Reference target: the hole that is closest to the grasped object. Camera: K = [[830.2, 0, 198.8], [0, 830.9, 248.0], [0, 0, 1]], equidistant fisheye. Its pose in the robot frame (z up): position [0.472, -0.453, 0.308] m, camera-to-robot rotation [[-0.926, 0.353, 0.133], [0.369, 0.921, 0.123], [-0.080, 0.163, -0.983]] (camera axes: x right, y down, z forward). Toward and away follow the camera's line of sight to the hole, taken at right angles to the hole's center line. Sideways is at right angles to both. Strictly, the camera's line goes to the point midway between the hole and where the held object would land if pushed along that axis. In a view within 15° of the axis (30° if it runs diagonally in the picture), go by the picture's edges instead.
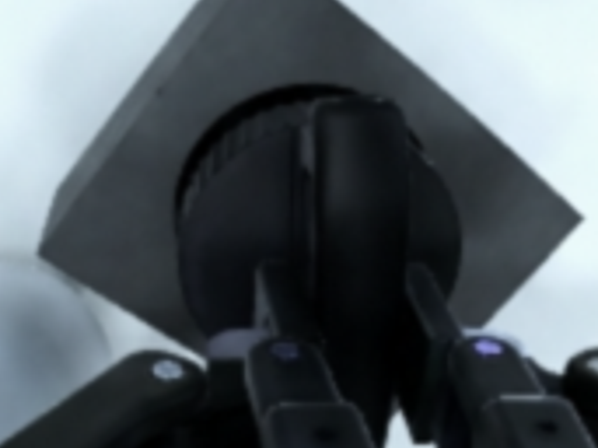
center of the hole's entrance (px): [306, 212]
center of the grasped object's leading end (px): [311, 226]
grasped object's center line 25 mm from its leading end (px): [325, 268]
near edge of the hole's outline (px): [259, 93]
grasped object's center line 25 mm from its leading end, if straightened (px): [328, 271]
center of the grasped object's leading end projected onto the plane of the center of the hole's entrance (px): [304, 210]

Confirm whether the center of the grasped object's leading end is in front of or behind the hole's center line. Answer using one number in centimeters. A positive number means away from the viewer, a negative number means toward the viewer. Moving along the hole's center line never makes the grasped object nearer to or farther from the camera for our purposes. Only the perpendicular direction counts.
-0.08

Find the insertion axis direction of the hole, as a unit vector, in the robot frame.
[0.00, -0.31, -0.95]

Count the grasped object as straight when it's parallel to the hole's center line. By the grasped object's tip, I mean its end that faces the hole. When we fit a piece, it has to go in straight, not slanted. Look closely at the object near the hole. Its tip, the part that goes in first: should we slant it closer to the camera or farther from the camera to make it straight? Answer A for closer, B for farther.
A

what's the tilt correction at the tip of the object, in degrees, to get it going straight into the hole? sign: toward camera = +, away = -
+2°

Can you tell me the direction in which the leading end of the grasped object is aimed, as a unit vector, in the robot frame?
[-0.02, -0.27, -0.96]
